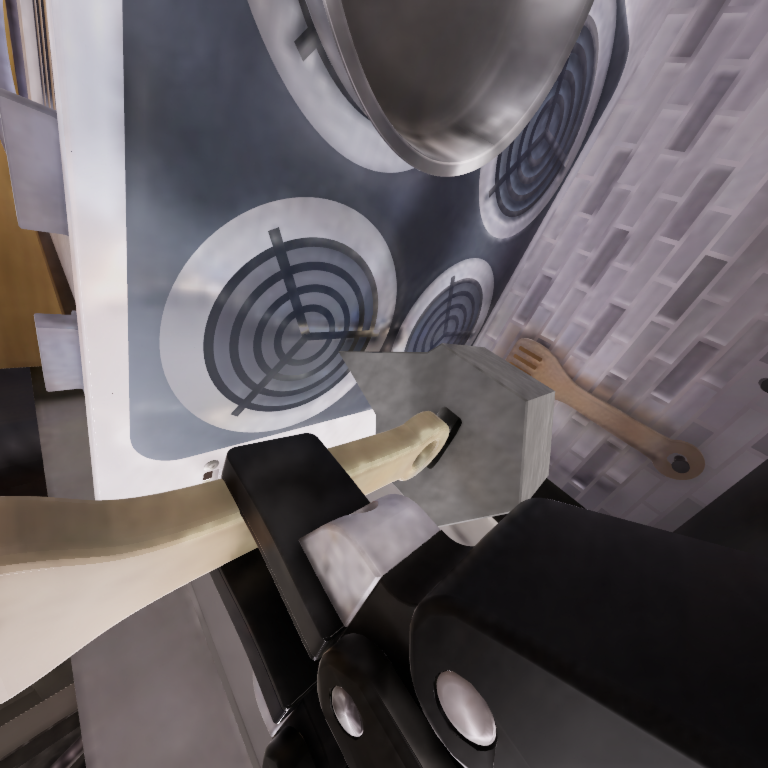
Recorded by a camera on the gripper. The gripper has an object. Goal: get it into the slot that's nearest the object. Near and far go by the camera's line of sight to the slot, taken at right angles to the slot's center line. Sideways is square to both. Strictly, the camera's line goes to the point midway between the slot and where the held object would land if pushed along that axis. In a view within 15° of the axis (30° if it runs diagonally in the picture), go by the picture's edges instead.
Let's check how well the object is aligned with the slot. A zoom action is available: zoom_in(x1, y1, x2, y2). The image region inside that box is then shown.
zoom_in(320, 320, 500, 500)
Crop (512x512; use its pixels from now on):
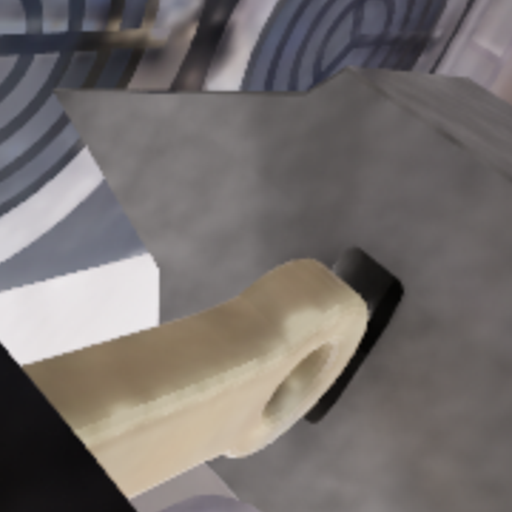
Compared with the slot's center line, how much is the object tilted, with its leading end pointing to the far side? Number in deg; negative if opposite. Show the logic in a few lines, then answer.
If it were straight, the object would be seen about 32° from end-on
It's seen about 33° from end-on
Its rear end leans 33 - 32 = 1° to the far side, so its leading end points to the near side
Final answer: -1
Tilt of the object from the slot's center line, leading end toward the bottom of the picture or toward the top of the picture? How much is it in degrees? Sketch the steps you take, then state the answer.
Leading end at [326, 338]
30 mm back along its center line: [196, 383]
If it were straight, that would be at [200, 386]
The difference has a component of 3.4 px toward the top of the picture
At about 8.55 px/mm, that's 3.4 / 8.55 = 0.4 mm
Its rear end leans asin(0.4 / 30) = 1° that way, so its leading end points toward the bottom of the picture
Final answer: 1 deg down
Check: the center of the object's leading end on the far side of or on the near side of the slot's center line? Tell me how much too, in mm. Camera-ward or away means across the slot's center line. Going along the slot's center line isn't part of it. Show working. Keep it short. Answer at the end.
Leading end at [326, 338], slot at [332, 337]
Gap along the axis ≈ 5.3 mm
Pushed straight in, it lands at [344, 331]
Its miss has a component of 12.9 px to the near side
Scale that way ≈ 5.65 px/mm
Offset = 12.9 / 5.65 = 2.3 mm
Final answer: 2.3 mm to the near side
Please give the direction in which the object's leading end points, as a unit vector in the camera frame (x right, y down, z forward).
[0.65, -0.05, 0.76]
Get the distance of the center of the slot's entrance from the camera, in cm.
13.8 cm
